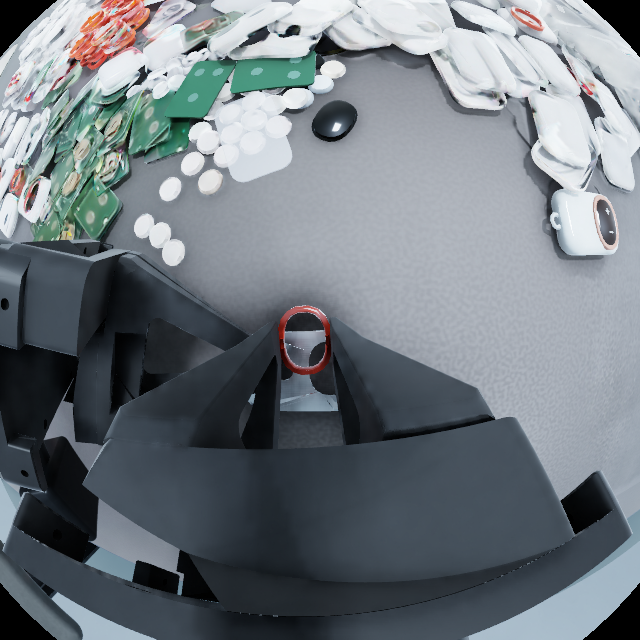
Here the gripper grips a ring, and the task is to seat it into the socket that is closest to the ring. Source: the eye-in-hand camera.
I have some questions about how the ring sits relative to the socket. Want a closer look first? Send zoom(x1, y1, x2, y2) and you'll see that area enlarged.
zoom(250, 220, 510, 480)
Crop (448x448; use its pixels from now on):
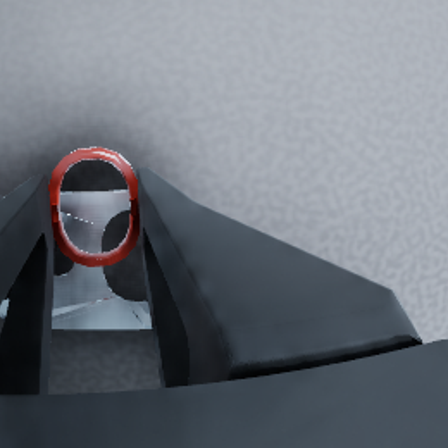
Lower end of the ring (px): [95, 206]
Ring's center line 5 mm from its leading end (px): [94, 209]
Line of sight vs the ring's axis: 10°
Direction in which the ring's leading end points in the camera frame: [-0.02, -0.10, 0.99]
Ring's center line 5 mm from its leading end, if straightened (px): [92, 209]
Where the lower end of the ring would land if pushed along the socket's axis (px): [96, 204]

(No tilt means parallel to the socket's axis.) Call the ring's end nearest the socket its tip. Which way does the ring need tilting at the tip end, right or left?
Right

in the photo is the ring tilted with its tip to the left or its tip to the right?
left

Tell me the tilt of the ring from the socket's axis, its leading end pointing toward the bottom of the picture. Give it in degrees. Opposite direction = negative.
-1

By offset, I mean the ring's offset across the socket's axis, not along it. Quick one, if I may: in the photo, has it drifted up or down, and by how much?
Up, 15.1 mm

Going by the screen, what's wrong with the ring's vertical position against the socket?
It's high
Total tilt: 5°
